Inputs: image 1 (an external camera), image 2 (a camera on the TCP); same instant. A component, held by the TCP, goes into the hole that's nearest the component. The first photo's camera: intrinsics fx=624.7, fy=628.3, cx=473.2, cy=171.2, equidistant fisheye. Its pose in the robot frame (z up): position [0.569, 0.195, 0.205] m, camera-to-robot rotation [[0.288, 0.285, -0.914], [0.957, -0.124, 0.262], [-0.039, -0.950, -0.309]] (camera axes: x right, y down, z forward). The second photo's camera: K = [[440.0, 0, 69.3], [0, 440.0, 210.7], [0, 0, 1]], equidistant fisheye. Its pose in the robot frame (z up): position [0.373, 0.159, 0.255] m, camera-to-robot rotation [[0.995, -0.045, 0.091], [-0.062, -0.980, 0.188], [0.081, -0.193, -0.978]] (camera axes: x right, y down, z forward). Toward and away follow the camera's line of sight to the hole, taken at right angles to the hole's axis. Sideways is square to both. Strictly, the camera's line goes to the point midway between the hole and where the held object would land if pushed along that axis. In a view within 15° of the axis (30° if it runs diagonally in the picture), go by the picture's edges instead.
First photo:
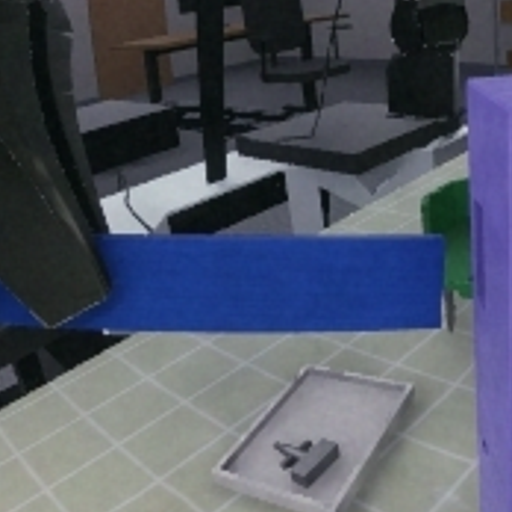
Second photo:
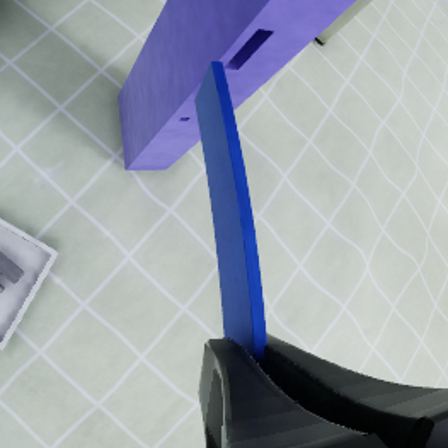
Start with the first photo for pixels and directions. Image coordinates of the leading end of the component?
(442, 282)
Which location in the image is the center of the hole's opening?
(480, 256)
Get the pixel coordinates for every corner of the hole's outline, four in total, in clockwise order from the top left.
(474, 198), (483, 208), (485, 311), (477, 298)
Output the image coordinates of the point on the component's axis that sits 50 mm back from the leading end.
(239, 285)
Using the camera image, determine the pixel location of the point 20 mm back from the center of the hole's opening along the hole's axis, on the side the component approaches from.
(393, 270)
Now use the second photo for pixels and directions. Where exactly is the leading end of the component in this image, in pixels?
(207, 81)
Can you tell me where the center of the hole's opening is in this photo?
(247, 50)
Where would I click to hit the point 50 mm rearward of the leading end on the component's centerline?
(232, 224)
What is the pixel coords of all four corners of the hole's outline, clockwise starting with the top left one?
(258, 28), (274, 31), (238, 69), (223, 68)
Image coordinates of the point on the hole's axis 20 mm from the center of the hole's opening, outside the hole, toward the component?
(260, 105)
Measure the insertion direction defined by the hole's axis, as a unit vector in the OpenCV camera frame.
[-0.06, -0.98, 0.19]
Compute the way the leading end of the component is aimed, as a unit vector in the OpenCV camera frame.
[-0.03, -0.95, 0.31]
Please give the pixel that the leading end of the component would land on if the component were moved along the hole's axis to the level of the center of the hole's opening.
(204, 64)
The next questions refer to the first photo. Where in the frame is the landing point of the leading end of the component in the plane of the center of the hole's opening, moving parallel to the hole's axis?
(467, 277)
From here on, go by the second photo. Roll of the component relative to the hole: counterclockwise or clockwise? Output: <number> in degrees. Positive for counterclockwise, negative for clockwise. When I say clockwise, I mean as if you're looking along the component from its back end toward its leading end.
+8
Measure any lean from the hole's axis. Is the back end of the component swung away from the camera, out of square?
No
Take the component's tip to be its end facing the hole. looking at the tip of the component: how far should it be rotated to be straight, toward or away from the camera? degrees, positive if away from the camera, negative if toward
-7°
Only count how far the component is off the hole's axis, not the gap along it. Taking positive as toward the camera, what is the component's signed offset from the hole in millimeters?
-4 mm
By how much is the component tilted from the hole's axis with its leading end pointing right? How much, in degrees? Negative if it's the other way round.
-1
